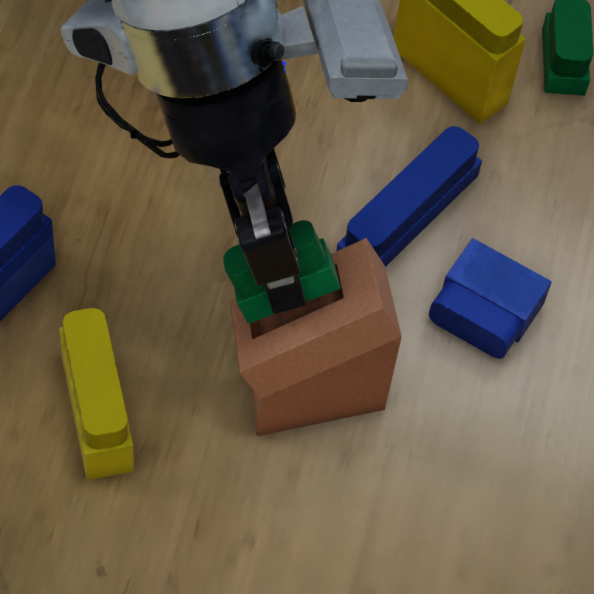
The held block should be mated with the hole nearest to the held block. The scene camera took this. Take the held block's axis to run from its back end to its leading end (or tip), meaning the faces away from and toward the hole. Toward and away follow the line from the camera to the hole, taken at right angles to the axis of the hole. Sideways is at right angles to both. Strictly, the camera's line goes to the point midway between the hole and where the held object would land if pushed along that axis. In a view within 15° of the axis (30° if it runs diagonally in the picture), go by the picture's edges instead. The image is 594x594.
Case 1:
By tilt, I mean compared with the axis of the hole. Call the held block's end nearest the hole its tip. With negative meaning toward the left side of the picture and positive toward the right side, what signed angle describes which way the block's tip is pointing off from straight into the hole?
-7°
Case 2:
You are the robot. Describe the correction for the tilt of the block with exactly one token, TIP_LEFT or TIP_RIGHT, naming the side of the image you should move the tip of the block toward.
TIP_RIGHT
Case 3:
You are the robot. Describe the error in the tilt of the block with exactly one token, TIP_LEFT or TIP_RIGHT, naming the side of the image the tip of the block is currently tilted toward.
TIP_LEFT
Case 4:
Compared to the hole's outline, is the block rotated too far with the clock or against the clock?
against
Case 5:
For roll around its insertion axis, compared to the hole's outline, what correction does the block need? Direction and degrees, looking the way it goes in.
Clockwise 2°
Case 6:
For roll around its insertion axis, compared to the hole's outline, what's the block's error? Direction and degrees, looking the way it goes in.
Counterclockwise 2°
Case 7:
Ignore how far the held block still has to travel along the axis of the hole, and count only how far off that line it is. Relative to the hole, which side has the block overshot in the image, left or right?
Right
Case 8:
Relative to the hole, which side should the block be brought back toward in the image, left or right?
Left
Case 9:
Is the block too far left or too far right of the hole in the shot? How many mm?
Right, 1.8 mm
